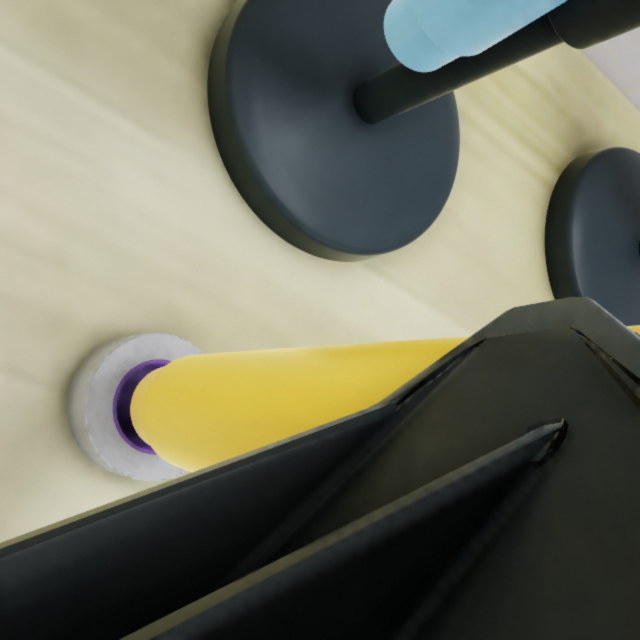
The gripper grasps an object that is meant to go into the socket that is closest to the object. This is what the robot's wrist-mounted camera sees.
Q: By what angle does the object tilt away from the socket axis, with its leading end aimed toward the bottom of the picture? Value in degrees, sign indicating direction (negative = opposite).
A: -1
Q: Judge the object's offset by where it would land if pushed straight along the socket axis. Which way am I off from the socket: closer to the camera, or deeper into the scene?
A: Closer to the camera.
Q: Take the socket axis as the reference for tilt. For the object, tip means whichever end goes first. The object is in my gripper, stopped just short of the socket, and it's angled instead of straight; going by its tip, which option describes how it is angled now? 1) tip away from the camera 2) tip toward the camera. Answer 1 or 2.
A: 1
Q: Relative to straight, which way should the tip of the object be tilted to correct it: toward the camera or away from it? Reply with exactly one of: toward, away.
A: toward
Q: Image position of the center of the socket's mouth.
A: (158, 406)
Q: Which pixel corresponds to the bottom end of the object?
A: (170, 407)
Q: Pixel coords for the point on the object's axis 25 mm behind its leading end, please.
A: (206, 412)
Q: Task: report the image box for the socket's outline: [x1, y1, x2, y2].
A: [116, 363, 198, 450]
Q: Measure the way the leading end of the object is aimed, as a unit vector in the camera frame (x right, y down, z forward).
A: [-0.54, 0.05, 0.84]
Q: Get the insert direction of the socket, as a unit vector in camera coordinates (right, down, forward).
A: [-0.58, 0.06, 0.81]
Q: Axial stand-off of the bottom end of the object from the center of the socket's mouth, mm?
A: 14 mm
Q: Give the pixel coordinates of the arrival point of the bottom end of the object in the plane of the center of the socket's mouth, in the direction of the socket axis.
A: (152, 406)
